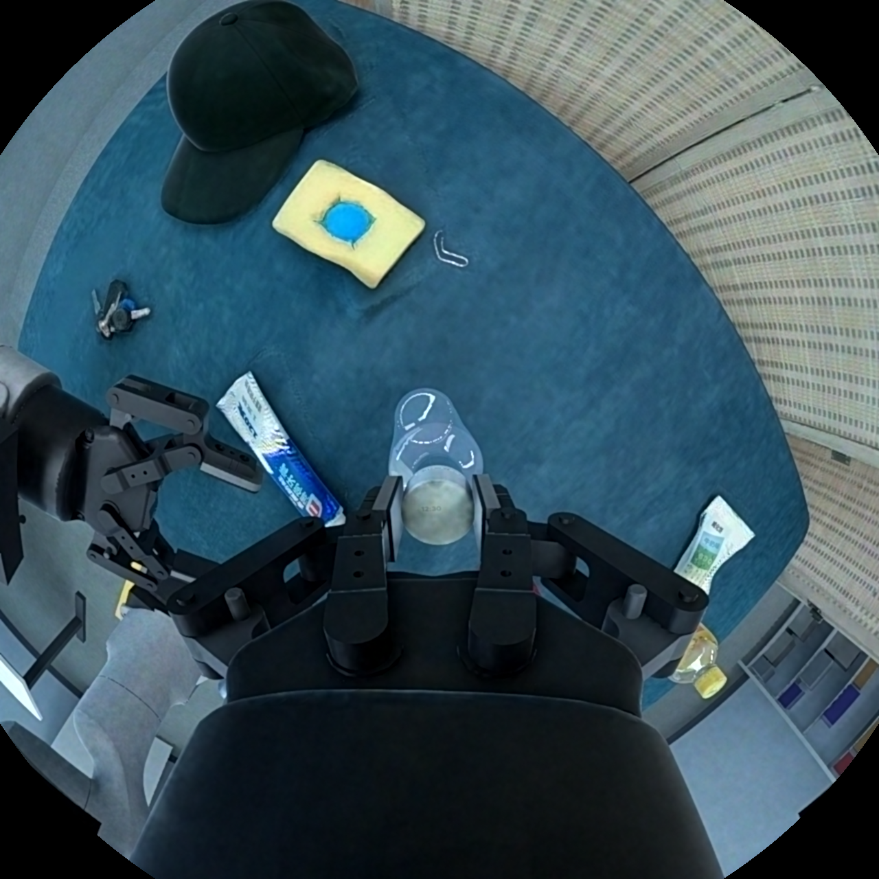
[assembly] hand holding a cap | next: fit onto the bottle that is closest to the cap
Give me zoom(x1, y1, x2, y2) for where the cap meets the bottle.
zoom(370, 410, 490, 530)
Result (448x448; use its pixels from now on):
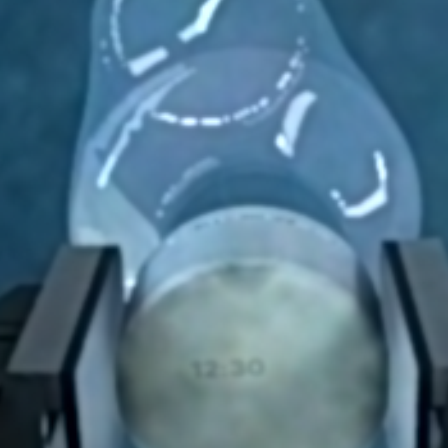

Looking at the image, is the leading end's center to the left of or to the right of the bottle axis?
left

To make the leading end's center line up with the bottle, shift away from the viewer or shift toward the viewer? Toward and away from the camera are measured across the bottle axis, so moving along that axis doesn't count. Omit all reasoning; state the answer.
away

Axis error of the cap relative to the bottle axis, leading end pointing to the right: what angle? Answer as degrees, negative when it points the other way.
+5

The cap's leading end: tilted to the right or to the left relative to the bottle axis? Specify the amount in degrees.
right, 5 degrees
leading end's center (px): [253, 323]
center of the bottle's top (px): [261, 289]
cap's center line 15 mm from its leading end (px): [251, 381]
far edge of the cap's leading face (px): [273, 432]
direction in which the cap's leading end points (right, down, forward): [0.01, -0.29, 0.96]
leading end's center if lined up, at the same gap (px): [270, 340]
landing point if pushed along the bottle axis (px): [245, 274]
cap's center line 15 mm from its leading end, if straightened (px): [263, 379]
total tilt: 5 degrees
